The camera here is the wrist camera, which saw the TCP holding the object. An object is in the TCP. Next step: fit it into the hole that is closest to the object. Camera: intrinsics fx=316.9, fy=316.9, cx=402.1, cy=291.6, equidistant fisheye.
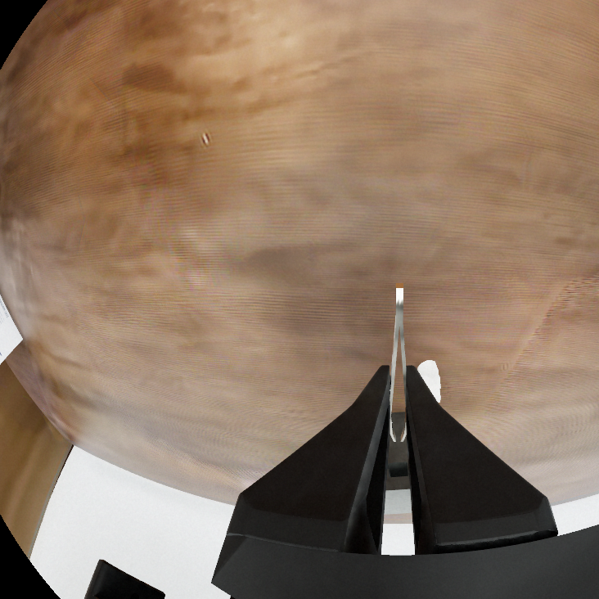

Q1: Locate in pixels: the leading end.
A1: x=398, y=439
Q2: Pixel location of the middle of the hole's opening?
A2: x=397, y=469
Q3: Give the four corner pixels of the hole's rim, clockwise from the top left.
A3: x=388, y=463, x=407, y=461, x=408, y=476, x=388, y=477
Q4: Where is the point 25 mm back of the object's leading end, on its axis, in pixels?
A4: x=398, y=408
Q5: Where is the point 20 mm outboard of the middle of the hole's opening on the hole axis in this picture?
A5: x=395, y=453
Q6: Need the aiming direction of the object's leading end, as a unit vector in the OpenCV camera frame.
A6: [-0.01, 0.83, 0.56]
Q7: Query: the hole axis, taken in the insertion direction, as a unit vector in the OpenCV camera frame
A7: [0.04, 0.84, 0.55]
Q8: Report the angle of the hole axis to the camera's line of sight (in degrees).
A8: 25
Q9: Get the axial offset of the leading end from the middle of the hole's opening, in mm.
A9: 36.9
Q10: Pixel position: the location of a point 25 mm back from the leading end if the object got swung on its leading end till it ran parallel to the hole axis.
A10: x=394, y=407
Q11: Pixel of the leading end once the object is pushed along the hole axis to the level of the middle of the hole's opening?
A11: x=401, y=472
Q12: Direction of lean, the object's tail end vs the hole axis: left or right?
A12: right
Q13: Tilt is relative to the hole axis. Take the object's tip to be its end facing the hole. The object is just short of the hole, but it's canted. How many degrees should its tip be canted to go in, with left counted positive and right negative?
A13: -3°
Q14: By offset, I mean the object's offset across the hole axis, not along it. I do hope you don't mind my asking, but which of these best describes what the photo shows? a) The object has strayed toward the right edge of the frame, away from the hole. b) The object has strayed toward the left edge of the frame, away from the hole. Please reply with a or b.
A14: a
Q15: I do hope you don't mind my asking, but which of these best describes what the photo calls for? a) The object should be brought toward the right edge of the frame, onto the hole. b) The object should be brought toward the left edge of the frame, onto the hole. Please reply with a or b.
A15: b
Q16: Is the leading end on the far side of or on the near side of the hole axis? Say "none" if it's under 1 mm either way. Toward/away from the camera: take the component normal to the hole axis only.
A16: near side
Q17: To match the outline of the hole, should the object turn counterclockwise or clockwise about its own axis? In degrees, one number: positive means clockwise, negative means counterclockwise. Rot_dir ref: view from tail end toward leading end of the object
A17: -2
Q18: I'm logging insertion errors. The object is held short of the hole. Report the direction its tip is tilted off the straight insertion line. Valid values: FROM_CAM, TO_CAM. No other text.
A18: FROM_CAM
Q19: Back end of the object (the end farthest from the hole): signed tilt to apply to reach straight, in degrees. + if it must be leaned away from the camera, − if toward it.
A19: 2°
